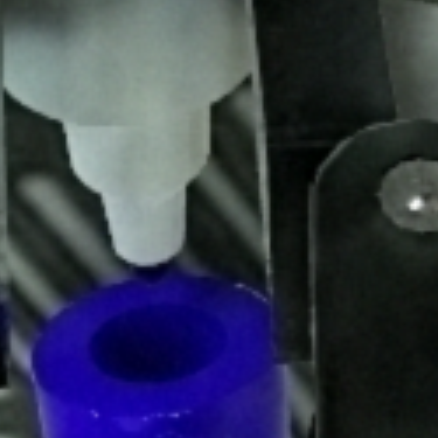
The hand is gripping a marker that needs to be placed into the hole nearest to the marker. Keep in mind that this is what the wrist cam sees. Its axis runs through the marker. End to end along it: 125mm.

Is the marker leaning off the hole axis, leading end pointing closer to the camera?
No

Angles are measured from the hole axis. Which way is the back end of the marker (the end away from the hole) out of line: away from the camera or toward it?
Toward it

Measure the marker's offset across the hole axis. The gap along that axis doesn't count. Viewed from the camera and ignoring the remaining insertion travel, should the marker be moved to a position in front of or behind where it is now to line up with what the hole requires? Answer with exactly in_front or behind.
in_front

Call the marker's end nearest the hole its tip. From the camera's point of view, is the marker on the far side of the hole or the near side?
The far side

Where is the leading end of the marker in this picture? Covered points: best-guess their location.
(153, 283)

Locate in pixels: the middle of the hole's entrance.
(157, 344)

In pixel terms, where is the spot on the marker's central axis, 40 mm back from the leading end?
(126, 31)

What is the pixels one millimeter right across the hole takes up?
11.3

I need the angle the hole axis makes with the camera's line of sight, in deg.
39.9 degrees

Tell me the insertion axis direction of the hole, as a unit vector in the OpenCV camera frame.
[0.06, 0.75, 0.66]

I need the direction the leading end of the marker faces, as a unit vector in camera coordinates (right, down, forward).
[0.03, 0.57, 0.82]

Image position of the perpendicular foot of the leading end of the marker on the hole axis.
(154, 315)

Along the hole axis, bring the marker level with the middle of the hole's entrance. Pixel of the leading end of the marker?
(156, 312)
